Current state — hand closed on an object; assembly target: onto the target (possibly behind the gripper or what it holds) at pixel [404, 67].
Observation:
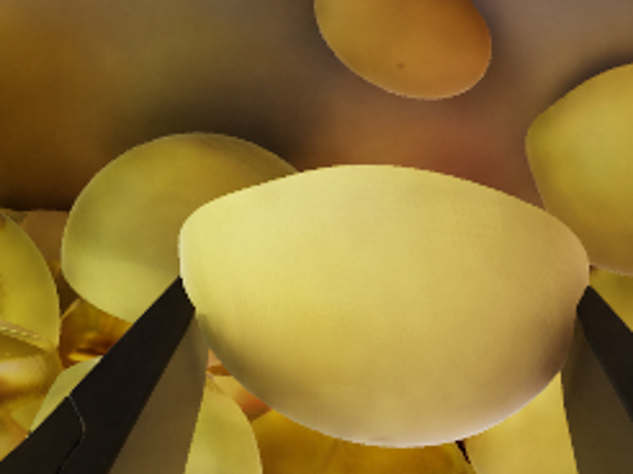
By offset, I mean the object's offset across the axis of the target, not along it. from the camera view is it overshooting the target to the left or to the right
to the left
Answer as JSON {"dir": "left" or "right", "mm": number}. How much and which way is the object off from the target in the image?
{"dir": "left", "mm": 3.7}
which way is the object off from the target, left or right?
left
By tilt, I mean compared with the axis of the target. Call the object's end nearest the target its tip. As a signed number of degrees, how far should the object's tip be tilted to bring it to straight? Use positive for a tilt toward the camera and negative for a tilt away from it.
-11°
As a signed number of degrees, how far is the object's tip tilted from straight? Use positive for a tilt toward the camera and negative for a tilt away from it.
+11°
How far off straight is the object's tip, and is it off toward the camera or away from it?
11°, toward the camera
